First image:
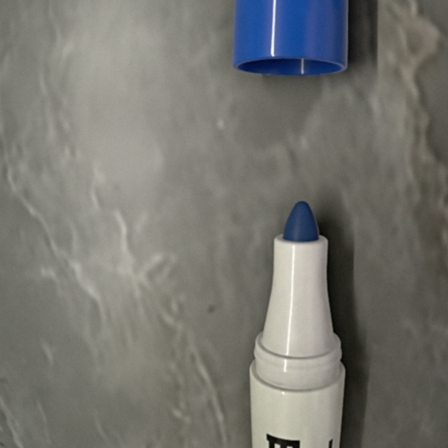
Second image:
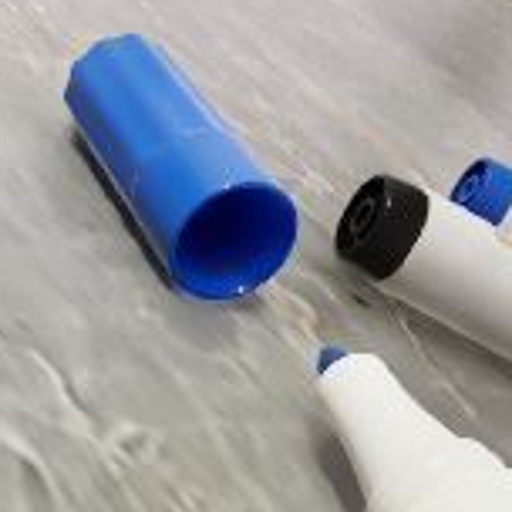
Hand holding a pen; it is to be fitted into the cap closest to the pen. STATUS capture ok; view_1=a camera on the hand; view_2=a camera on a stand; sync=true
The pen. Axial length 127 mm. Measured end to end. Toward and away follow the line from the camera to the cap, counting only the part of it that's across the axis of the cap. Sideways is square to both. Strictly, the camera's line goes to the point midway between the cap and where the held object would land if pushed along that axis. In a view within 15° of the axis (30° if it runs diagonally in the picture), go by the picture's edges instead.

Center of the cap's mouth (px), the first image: [289, 67]
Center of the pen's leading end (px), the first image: [302, 200]
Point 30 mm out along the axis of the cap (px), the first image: [287, 297]
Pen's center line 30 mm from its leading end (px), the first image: [296, 403]
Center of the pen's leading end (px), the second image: [324, 349]
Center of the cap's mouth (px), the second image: [234, 242]
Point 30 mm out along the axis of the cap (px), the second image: [380, 440]
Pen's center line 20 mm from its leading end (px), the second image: [433, 499]
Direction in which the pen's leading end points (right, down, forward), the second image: [-0.35, -0.52, 0.78]
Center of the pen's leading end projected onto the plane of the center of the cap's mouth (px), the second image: [248, 247]
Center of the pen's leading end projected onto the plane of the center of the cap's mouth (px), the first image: [304, 67]
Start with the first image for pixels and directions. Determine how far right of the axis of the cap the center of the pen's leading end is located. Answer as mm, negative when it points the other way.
2
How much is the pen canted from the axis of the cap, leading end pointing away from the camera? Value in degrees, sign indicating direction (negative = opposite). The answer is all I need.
0
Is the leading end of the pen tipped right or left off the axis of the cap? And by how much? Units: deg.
Right, 1°
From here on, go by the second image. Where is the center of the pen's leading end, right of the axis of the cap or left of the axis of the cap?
Right
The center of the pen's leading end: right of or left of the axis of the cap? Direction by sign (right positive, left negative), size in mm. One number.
1
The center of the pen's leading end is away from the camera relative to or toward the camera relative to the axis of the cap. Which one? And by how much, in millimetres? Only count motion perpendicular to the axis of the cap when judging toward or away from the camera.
Away, 2 mm
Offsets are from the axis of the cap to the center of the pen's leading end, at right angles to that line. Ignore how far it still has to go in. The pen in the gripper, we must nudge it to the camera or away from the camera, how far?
To the camera, 2 mm.
